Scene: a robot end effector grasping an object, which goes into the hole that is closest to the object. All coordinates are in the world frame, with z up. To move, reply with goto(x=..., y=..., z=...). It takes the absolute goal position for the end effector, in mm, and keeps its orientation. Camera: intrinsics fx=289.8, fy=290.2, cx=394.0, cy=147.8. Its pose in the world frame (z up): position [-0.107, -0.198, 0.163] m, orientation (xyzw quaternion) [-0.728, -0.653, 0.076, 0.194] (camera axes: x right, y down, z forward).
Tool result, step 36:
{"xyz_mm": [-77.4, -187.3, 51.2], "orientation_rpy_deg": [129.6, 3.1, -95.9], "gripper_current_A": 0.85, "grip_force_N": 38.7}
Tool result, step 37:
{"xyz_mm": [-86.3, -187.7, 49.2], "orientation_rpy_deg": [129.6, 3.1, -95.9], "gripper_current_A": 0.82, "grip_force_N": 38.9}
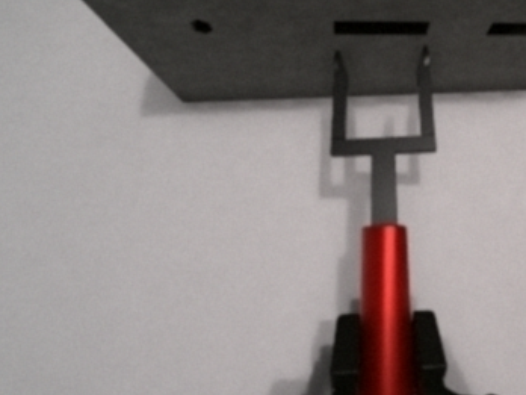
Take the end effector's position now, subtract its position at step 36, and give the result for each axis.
[-8.9, -0.4, -2.0]
